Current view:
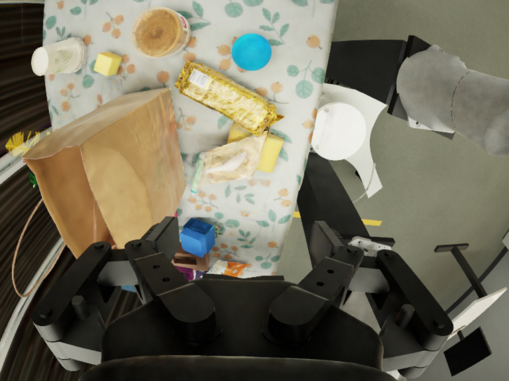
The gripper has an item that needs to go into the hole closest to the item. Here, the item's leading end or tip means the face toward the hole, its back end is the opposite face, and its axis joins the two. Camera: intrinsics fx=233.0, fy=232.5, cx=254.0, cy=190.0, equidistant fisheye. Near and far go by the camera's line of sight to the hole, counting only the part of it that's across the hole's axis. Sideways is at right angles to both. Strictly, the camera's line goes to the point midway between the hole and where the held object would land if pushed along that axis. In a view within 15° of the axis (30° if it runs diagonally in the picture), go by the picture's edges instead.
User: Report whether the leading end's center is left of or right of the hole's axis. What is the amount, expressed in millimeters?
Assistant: Can't tell exactly from this view: somewhere between 6 mm left and 6 mm right. I'd look again from closer, or from another side.
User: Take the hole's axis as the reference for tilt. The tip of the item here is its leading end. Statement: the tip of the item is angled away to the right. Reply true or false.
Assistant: true
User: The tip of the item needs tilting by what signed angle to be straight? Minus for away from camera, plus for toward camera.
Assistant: +7.6°
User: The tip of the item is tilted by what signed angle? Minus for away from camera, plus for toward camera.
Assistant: -7.6°
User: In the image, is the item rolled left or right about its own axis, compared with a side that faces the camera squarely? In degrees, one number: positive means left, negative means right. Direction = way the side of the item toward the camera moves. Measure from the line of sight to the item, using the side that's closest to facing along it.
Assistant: 25.3
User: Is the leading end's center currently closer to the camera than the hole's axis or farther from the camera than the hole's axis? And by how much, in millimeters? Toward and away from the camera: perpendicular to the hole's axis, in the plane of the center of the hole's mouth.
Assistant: Hard to tell from this view: probably between 4 mm closer and 15 mm farther. A closer look or another angle would help.
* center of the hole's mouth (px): (184, 260)
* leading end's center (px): (181, 271)
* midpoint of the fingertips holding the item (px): (181, 280)
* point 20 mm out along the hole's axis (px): (183, 266)
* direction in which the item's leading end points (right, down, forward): [0.08, -0.40, 0.91]
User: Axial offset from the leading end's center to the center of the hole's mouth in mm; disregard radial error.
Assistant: Can't tell exactly from this far: about 26 to 90 mm. A closer look would help.
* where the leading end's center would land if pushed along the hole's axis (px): (184, 260)
